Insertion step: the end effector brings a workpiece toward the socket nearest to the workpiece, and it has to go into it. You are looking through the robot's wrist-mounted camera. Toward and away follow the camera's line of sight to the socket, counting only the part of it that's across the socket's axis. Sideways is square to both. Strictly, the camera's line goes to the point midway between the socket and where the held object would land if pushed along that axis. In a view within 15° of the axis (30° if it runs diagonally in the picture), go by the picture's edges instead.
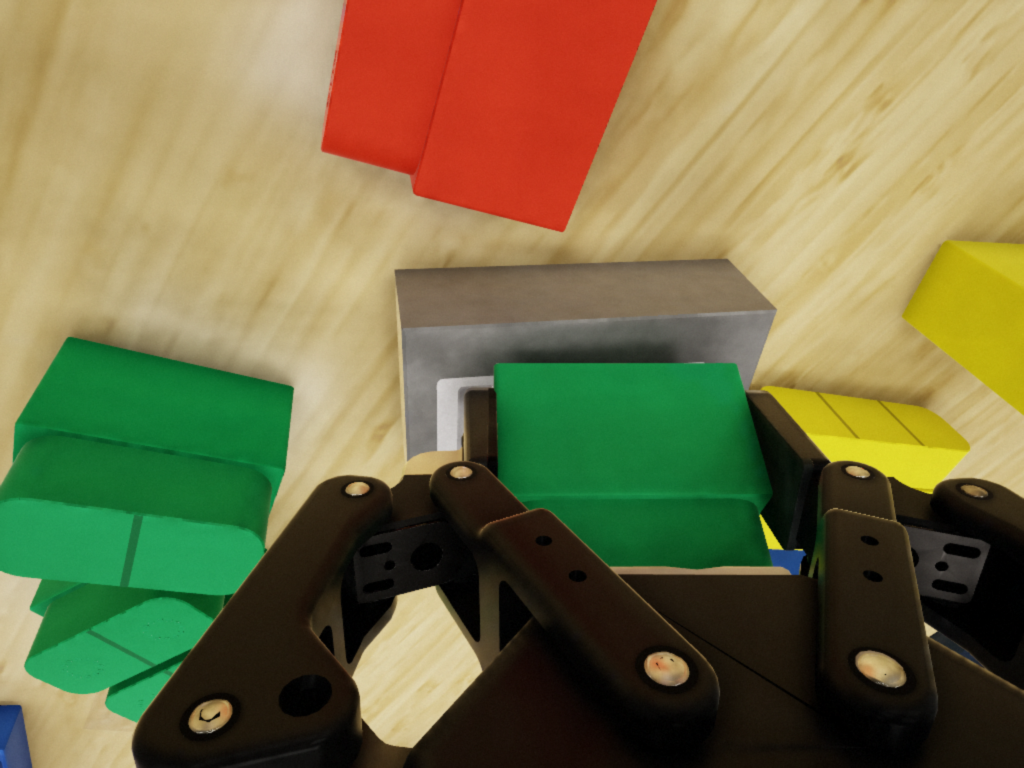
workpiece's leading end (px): (608, 398)
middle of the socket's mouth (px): (568, 426)
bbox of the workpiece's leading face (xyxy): [492, 362, 738, 430]
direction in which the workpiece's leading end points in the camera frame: [-0.02, -0.80, 0.60]
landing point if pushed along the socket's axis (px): (596, 374)
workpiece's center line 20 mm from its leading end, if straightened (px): (632, 448)
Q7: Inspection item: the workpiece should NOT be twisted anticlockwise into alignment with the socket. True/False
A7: True
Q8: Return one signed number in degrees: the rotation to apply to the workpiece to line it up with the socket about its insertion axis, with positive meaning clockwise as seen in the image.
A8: 3.7
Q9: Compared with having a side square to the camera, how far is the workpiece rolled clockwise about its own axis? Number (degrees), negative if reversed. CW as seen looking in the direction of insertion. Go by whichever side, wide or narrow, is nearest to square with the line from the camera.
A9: 12.9
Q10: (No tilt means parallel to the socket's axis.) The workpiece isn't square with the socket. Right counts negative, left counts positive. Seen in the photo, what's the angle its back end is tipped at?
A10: 14.3°
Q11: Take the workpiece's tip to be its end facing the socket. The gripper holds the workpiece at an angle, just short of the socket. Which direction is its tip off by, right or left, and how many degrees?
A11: Right, 14.3 degrees
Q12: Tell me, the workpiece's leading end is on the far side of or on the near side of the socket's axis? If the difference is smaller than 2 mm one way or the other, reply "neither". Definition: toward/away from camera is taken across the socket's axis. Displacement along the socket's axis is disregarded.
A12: near side
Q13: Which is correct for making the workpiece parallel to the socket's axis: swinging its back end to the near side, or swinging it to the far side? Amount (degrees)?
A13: 10.6° to the near side
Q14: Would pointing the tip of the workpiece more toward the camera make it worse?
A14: Yes
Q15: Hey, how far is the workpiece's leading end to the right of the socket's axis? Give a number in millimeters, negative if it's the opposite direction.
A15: 13.6
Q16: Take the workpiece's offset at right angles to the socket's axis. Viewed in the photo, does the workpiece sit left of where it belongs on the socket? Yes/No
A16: No
